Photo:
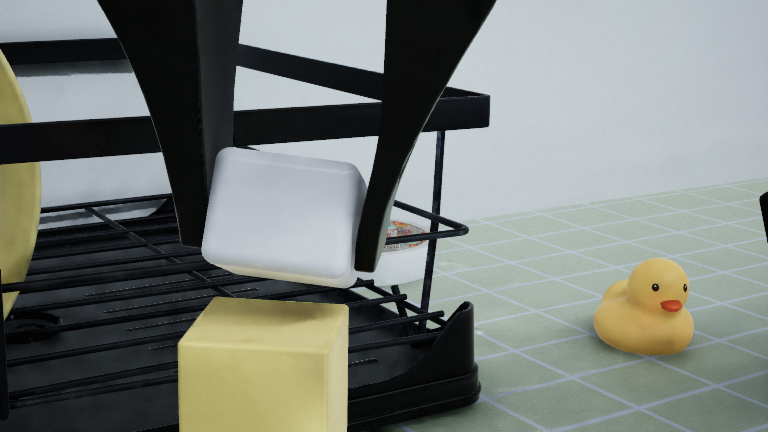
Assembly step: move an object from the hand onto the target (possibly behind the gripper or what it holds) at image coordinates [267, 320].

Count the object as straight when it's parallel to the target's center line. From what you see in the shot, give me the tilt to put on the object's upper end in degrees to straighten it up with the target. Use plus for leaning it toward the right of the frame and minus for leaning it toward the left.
-8°

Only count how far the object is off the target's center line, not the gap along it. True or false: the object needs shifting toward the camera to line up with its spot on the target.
True

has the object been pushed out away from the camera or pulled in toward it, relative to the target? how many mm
pushed out away from the camera, 5.1 mm

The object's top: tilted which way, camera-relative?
Away from the camera.

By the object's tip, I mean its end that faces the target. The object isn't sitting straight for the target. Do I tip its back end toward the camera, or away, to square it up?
Toward

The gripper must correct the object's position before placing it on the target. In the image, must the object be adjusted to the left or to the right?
To the left

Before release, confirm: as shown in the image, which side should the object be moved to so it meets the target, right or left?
Left

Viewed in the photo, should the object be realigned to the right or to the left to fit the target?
Left
